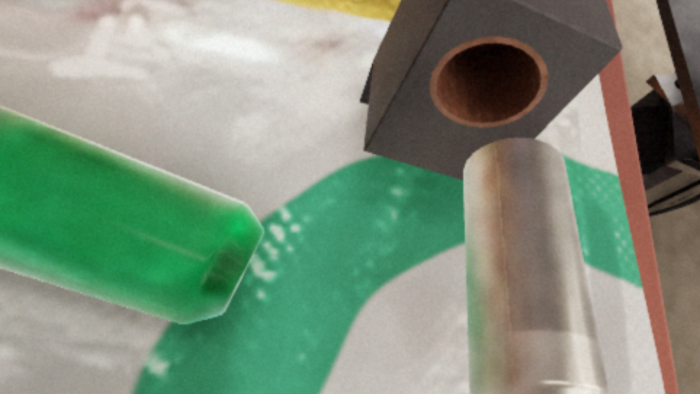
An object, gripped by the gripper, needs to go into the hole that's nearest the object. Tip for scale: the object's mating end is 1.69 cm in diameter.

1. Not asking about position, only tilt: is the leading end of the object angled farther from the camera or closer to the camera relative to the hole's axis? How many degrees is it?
1 degree farther
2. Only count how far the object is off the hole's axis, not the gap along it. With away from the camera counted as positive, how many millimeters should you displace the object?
0.9 mm
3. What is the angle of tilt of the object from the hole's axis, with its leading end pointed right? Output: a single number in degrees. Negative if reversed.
0
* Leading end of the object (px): (513, 170)
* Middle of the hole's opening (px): (488, 86)
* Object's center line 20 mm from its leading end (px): (526, 279)
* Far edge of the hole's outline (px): (492, 122)
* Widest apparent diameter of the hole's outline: 105 px
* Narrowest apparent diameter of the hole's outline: 79 px
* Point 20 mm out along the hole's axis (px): (495, 167)
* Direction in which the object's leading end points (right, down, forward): [0.01, -0.80, 0.60]
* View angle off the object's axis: 51 degrees
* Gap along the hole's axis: 21.8 mm
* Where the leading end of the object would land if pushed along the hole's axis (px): (502, 81)
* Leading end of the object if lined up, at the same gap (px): (496, 175)
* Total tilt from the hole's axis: 2 degrees
